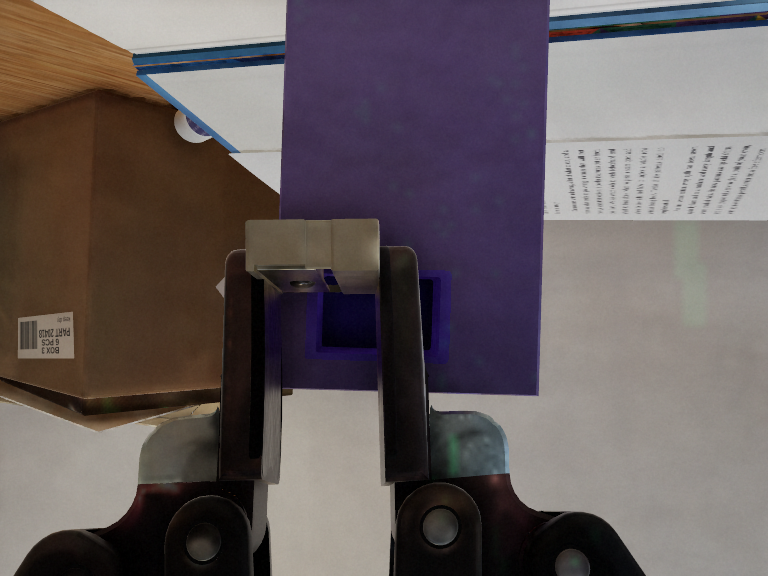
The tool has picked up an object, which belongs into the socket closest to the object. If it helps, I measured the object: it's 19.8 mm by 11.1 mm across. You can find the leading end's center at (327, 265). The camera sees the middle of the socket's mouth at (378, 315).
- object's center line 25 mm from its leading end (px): (314, 258)
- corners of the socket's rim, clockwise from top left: (318, 273), (441, 277), (438, 356), (315, 353)
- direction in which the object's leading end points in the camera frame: [0.00, 0.01, 1.00]

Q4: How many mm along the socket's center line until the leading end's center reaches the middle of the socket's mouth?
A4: Hard to tell from nearly end-on: roughly 0 to 13 mm. A look from the side would settle it.
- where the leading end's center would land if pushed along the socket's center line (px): (330, 267)
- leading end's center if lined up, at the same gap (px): (379, 316)

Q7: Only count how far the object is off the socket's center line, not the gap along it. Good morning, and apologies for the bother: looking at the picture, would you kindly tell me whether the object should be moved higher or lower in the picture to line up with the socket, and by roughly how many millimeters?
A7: Lower, by 9.7 mm

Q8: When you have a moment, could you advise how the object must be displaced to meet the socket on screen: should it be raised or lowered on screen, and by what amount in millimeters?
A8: Lowered, 9.7 mm

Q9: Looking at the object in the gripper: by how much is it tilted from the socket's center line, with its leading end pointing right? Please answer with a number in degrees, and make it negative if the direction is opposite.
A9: 1

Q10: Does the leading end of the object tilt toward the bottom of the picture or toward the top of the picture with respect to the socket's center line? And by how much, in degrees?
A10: 0°

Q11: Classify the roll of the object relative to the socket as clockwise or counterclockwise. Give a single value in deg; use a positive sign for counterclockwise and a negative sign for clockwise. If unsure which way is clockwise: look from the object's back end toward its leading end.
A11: 2

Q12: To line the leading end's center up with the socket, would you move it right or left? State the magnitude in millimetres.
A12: right, 9.7 mm

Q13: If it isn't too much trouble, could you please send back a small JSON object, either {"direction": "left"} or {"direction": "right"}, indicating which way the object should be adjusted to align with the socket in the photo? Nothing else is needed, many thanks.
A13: {"direction": "right"}

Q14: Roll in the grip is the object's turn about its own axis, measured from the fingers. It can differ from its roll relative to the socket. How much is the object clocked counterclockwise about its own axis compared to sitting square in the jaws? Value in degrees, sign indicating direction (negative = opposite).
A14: -1
